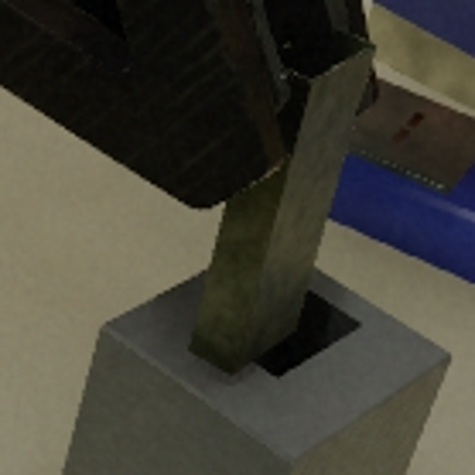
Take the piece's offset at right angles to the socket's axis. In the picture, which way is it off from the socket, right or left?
left

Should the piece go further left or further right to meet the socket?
right

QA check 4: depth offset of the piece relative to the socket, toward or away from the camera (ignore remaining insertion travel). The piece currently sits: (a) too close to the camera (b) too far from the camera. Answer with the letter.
a

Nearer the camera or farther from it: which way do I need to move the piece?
Farther from it.

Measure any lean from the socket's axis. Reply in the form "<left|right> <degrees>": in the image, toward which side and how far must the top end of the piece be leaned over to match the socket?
right 2

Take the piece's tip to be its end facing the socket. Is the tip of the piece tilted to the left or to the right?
The tip is tilted to the right.

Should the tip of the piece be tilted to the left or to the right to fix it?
The tip should be tilted to the left.
